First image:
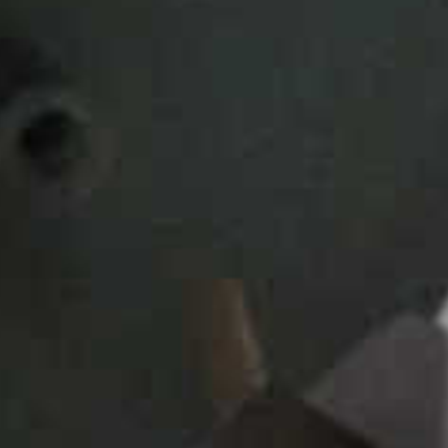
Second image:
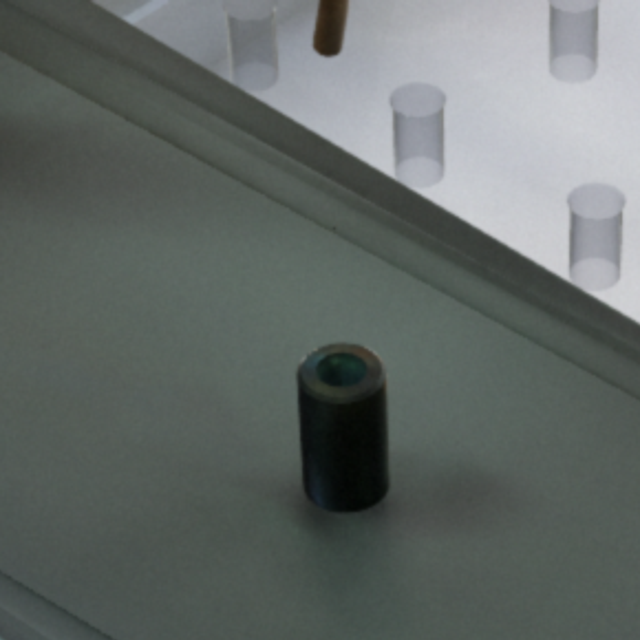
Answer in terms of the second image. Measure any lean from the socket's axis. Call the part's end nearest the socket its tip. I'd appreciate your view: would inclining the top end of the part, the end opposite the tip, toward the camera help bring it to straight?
No
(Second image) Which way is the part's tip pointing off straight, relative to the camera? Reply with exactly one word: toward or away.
away
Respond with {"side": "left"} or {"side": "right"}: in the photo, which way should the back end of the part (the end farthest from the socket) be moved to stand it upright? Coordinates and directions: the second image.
{"side": "left"}
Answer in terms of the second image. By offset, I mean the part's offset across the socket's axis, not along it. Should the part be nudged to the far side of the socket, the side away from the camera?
No
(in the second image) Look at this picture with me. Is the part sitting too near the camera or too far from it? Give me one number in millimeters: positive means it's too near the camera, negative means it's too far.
-1.7 mm
